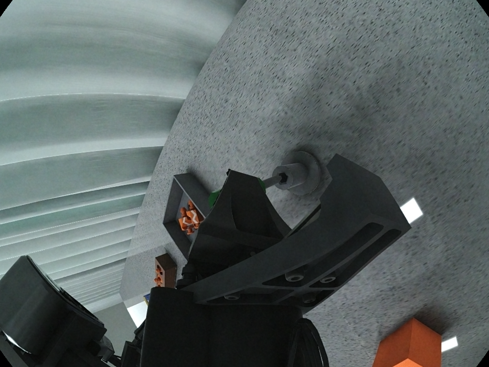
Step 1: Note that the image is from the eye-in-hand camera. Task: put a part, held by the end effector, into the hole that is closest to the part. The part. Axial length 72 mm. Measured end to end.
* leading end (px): (280, 177)
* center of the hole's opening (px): (282, 177)
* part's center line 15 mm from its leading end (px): (270, 182)
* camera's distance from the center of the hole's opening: 18.4 cm
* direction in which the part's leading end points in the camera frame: [0.68, -0.26, 0.69]
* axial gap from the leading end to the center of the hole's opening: 5.5 mm
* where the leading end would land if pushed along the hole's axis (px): (283, 176)

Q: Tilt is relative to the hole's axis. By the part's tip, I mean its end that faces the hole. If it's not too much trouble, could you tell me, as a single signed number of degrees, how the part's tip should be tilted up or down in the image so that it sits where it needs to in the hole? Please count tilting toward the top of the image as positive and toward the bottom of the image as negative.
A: -5°

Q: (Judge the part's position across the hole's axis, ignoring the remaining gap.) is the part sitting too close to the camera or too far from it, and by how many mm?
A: too close to the camera, 1.9 mm

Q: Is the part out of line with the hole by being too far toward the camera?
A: Yes

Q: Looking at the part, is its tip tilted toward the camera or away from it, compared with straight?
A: toward

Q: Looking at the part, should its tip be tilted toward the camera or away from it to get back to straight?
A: away
